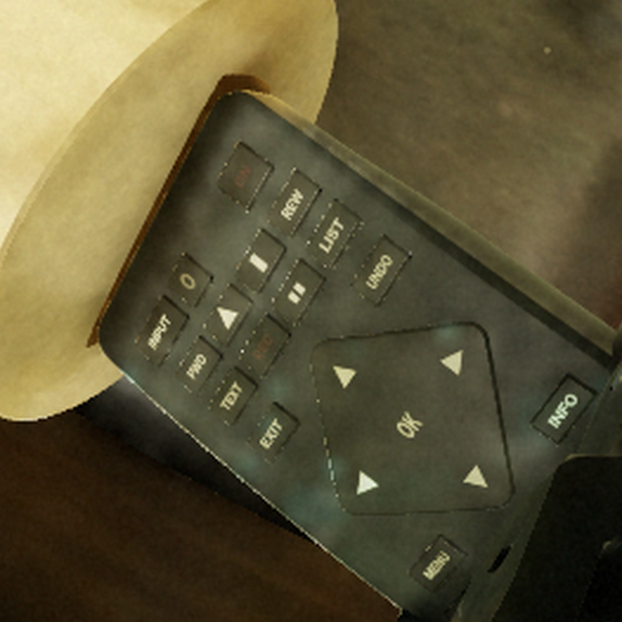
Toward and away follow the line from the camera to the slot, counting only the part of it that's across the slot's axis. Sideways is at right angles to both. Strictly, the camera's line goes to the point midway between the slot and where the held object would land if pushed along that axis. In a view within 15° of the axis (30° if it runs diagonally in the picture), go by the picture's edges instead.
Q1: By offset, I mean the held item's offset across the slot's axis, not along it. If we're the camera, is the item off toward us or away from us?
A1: toward us

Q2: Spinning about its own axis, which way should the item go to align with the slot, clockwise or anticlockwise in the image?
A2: It should go anticlockwise.

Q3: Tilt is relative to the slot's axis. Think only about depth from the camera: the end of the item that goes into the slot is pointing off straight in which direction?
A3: Away from the camera

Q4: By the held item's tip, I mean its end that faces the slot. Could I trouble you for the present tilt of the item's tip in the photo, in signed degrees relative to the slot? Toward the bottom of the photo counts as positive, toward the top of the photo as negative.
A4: -3°
